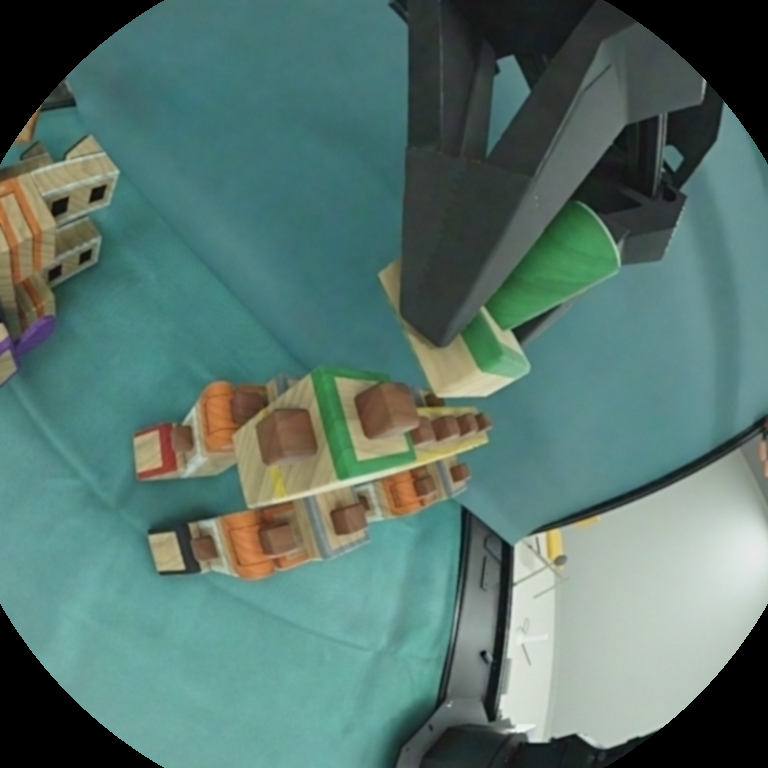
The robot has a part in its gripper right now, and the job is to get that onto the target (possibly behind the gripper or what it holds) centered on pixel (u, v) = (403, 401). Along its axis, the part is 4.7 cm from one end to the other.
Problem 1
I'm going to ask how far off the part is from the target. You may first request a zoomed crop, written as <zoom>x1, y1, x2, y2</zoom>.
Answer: <zoom>350, 220, 670, 540</zoom>
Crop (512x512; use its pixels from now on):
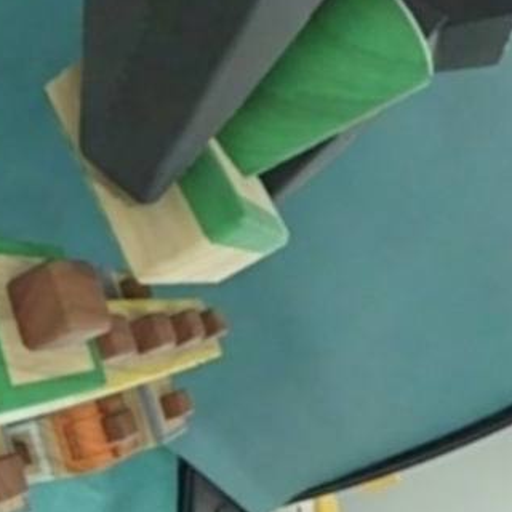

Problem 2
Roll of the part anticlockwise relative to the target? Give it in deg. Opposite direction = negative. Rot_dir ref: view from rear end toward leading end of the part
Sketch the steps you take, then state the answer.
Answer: Across its leading end, its midline runs from (96, 116) to (180, 285)
Matched to the target, that would run from (98, 117) to (179, 285)
So it's rolled about 2° anticlockwise
Answer: 2

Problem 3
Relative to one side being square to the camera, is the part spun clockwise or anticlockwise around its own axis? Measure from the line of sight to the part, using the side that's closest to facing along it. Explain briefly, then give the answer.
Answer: Across its leading end, its midline runs from (96, 116) to (180, 285)
Square to the camera, that would run from (79, 111) to (191, 278)
So it's rolled about 22° clockwise
Answer: Clockwise

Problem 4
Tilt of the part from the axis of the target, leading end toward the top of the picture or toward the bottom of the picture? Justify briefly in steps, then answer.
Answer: Leading end at (136, 194)
30 mm back along its center line: (301, 84)
If it were straight, that would be at (307, 94)
The difference has a component of 11.7 px toward the top of the picture
At about 7.25 px/mm, that's 11.7 / 7.25 = 1.6 mm
Its rear end leans asin(1.6 / 30) = 3° that way, so its leading end points toward the bottom of the picture
Answer: Down

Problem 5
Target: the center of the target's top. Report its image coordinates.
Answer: (86, 291)

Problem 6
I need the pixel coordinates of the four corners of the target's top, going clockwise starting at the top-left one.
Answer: (51, 254), (94, 259), (117, 324), (76, 328)

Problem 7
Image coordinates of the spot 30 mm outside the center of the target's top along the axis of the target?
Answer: (245, 208)

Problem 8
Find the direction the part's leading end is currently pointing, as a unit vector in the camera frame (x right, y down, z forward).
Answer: [-0.71, 0.47, 0.52]

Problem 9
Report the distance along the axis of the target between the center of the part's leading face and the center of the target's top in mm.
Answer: 16.1 mm

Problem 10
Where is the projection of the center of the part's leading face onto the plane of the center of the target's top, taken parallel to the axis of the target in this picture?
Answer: (59, 240)
